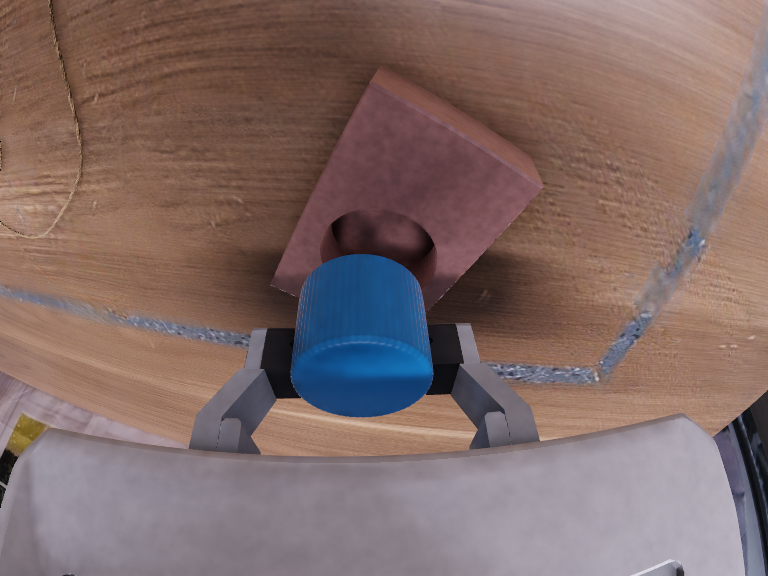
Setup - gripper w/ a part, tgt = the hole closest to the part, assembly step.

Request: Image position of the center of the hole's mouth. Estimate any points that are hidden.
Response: (377, 258)
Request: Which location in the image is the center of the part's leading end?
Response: (361, 302)
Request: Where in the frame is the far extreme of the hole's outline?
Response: (369, 298)
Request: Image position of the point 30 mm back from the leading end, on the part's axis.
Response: (361, 375)
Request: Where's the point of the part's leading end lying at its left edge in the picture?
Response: (300, 296)
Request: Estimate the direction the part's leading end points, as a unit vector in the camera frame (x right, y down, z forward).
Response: [-0.05, -0.68, 0.73]
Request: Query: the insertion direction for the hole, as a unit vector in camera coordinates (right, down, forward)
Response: [0.12, -0.69, 0.71]
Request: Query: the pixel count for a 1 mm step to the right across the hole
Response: 2.6
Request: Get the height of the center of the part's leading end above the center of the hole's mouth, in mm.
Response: 26 mm
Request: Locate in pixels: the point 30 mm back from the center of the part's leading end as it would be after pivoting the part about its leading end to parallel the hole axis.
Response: (345, 376)
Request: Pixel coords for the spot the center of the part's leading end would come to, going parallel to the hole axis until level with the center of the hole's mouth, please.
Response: (371, 253)
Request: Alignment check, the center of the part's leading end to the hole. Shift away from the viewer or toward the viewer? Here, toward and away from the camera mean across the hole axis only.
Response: Away
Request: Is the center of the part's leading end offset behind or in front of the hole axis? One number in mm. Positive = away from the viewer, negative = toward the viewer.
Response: -2
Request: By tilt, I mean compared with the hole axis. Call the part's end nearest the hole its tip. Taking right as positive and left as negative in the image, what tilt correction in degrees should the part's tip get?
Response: 8.9°
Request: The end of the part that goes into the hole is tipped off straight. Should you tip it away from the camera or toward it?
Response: toward
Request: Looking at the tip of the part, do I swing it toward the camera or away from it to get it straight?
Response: Toward
